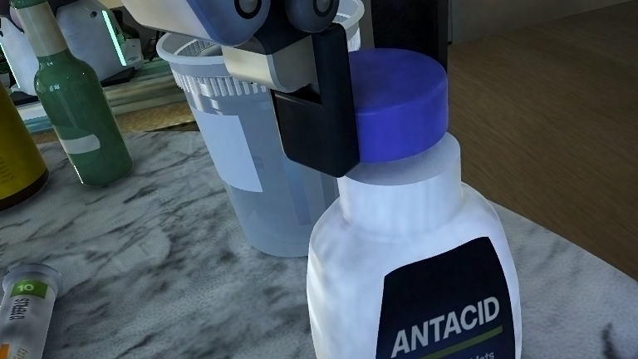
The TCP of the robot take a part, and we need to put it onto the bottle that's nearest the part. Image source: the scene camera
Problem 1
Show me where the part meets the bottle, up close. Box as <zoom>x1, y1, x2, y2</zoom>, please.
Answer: <zoom>220, 0, 530, 310</zoom>
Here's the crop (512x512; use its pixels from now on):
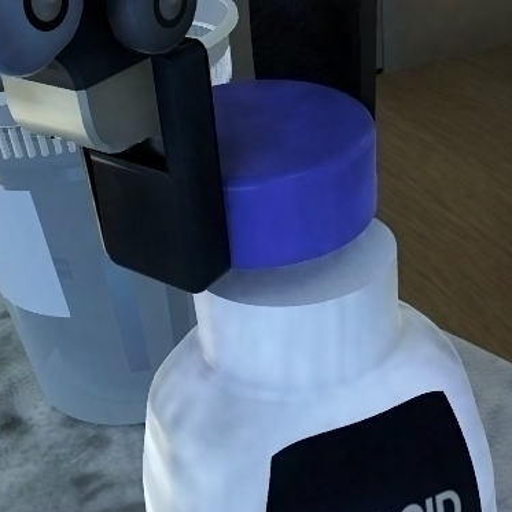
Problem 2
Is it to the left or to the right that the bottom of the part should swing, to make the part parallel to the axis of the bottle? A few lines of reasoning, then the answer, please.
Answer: Bottom at (256, 205)
10 mm back along its center line: (253, 152)
If it were straight, that would be at (249, 151)
The difference has a component of 3.1 px to the right
At about 6.12 px/mm, that's 3.1 / 6.12 = 0.5 mm
Its back end leans asin(0.5 / 10) = 3° that way, so its bottom points to the left
Answer: right
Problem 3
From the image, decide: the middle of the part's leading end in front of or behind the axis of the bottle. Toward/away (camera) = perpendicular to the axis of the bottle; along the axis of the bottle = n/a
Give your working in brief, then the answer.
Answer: Bottom at (256, 205), bottle at (289, 248)
Gap along the axis ≈ 7.1 mm
Pushed straight on, it lands at (260, 241)
Its miss has a component of 10.6 px away from the viewer
Scale that way ≈ 2.82 px/mm
Offset = 10.6 / 2.82 = 3.8 mm
Answer: behind
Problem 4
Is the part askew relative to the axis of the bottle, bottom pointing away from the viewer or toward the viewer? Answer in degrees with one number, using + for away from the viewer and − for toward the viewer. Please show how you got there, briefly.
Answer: Bottom at (256, 205)
10 mm back along its center line: (253, 152)
If it were straight, that would be at (249, 151)
The difference has a component of 1.8 px toward the viewer
At about 2.38 px/mm, that's 1.8 / 2.38 = 0.8 mm
Its back end leans asin(0.8 / 10) = 5° that way, so its bottom points away from the viewer
Answer: 5
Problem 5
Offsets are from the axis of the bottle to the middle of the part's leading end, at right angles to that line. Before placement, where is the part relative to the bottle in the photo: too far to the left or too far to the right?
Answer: It's too far to the left.
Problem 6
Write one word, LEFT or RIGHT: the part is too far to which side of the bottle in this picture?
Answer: LEFT
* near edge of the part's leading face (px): (261, 272)
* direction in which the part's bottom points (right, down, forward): [0.12, 0.80, 0.59]
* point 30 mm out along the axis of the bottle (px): (272, 77)
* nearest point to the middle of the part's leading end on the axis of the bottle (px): (285, 211)
